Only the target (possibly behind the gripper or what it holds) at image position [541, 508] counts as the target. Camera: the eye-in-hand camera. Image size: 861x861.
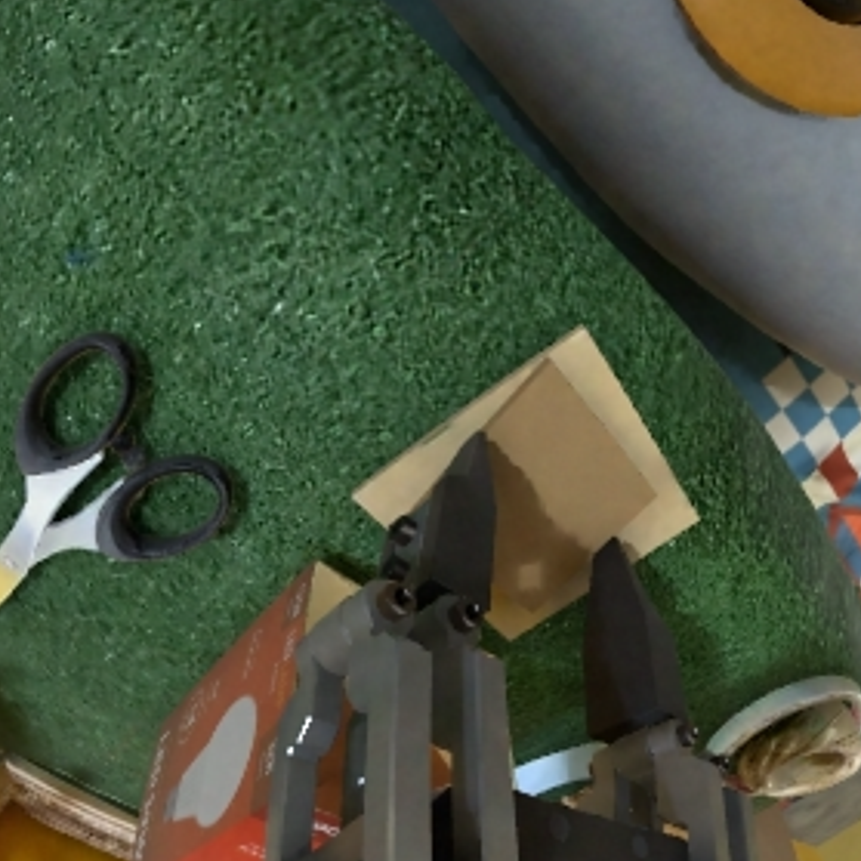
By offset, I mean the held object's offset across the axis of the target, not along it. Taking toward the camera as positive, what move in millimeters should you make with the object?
-6 mm
